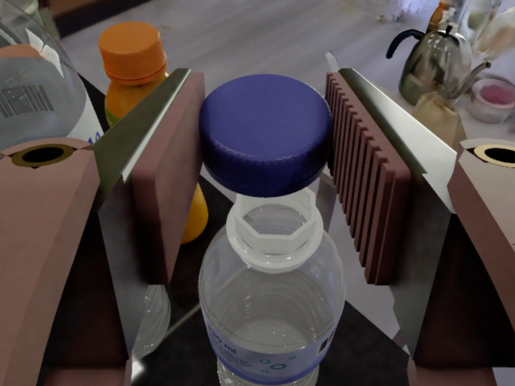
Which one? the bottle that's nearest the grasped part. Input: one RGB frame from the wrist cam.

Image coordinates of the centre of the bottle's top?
(275, 204)

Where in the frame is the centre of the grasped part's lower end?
(264, 148)

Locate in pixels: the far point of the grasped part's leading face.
(266, 107)

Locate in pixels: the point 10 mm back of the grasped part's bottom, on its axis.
(265, 117)

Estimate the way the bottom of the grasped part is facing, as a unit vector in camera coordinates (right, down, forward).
[0.00, 0.63, 0.78]

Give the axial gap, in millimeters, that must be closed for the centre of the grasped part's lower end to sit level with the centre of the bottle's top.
26.9 mm

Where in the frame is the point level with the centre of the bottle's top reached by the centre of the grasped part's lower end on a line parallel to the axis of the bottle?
(263, 212)

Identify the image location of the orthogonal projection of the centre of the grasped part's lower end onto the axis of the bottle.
(278, 141)

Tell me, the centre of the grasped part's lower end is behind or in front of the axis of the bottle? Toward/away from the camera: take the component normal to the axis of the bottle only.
in front

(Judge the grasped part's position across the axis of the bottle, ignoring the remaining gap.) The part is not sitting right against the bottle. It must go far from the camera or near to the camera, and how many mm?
Far from the camera, by 2.8 mm.

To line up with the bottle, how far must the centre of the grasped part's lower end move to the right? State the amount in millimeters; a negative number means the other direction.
+3.5

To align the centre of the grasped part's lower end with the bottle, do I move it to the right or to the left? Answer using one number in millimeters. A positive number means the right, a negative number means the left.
+3.5

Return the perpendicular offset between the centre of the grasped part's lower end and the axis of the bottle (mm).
4.4 mm
